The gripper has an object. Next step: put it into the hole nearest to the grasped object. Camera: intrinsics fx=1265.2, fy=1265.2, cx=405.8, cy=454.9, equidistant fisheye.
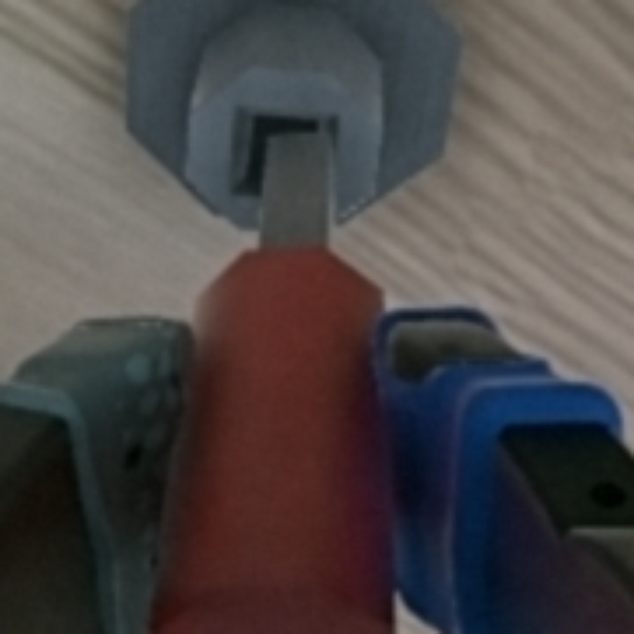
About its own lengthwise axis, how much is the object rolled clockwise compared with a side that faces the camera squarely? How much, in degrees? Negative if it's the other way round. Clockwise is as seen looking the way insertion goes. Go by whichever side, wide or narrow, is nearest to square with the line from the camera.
-7.1
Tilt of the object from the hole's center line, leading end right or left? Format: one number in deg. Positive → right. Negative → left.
-0.2
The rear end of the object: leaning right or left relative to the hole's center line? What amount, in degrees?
right, 0.2°
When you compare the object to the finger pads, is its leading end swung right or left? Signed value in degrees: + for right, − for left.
0.0
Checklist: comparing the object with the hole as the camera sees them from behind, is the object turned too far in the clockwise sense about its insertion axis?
No
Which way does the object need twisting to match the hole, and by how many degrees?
Clockwise, 8.9°
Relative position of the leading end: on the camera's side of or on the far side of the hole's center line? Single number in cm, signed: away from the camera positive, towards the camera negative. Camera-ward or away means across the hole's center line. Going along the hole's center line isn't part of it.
-0.2
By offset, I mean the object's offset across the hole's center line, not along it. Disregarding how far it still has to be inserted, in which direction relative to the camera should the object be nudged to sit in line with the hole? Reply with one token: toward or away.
away
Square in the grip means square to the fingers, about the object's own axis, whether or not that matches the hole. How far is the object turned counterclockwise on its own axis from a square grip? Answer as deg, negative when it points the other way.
+1.1
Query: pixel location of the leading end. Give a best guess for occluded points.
[302, 153]
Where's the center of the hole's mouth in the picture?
[282, 155]
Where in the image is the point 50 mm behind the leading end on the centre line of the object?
[286, 423]
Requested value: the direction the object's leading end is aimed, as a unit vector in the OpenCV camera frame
[-0.04, -0.69, 0.73]
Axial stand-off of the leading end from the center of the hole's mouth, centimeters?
0.2 cm
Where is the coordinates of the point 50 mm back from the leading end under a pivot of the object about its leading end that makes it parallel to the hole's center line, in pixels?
[284, 422]
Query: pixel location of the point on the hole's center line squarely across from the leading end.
[281, 163]
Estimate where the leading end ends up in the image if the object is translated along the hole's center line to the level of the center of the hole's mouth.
[303, 145]
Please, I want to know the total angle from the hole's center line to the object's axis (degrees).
0.3°
